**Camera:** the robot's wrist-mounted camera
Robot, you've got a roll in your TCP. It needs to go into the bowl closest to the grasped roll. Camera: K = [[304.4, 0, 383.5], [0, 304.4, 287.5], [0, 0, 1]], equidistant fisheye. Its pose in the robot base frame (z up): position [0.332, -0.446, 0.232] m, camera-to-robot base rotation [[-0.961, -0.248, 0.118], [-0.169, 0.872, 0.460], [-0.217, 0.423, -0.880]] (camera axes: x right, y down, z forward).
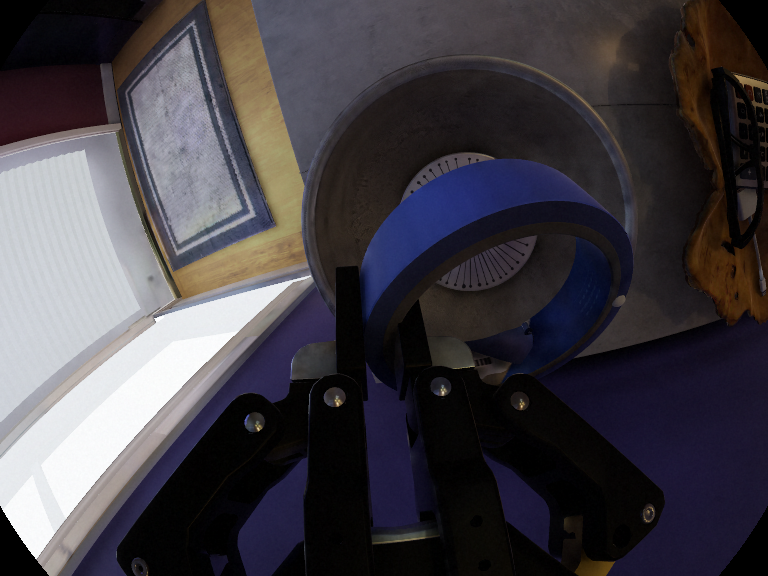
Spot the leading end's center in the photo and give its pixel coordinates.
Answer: [488, 281]
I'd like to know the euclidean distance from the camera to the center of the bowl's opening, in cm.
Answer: 16.3 cm
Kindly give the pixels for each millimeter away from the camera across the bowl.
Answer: 1.8
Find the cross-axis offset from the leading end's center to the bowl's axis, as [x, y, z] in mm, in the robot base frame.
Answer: [1.6, 1.0, 0.0]
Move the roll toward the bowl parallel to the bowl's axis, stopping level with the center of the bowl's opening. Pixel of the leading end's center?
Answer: [478, 241]
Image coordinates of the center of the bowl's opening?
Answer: [475, 242]
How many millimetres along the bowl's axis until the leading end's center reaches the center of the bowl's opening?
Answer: 52 mm
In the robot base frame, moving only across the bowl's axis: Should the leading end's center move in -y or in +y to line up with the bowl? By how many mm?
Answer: 1 mm +y
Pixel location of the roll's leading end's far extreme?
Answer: [492, 347]
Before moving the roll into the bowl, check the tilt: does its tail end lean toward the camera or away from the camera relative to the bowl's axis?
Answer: away
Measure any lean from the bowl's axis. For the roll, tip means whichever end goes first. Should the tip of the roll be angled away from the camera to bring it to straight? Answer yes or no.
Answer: yes
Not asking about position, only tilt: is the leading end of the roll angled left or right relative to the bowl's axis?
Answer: left
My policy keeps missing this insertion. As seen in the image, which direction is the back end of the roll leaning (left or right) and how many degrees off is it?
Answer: Right, 10 degrees
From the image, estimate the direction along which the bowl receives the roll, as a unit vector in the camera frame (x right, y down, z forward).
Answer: [0.22, -0.42, 0.88]
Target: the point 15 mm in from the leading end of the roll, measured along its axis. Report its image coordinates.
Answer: [502, 311]
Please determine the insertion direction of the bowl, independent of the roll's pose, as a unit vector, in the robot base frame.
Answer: [0.00, 0.00, -1.00]
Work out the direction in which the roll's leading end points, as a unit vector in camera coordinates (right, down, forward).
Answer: [-0.09, -0.70, 0.71]
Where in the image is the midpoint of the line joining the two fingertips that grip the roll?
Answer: [373, 286]
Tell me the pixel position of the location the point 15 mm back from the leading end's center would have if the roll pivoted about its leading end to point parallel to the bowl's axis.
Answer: [492, 300]
